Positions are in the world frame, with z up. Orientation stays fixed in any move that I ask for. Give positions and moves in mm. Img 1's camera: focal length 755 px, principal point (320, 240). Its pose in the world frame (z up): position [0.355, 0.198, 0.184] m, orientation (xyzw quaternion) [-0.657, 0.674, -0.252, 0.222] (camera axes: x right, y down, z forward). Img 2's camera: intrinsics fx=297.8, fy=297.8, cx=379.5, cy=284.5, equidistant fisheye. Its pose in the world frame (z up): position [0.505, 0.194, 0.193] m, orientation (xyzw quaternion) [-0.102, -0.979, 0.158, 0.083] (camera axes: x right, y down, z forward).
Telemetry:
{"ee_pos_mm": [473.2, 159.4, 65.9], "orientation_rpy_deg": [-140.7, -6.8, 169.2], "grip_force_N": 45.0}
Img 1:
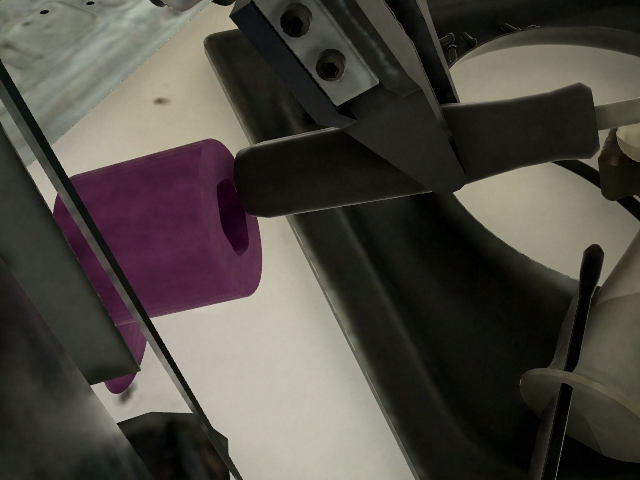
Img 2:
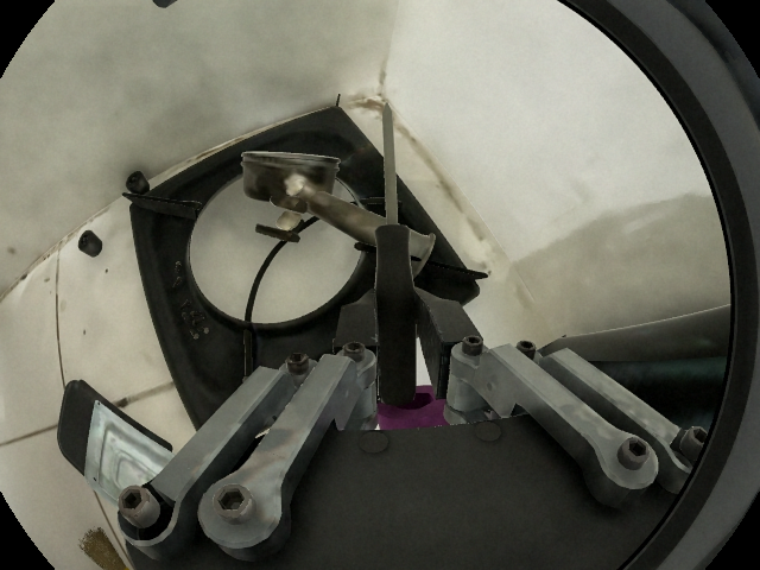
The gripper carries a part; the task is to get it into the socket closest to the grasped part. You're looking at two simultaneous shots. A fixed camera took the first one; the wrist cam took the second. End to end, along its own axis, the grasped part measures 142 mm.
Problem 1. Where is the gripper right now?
[473.2, 159.4, 65.9]
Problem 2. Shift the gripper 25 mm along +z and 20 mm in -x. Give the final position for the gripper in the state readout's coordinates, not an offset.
[453.2, 159.4, 90.9]
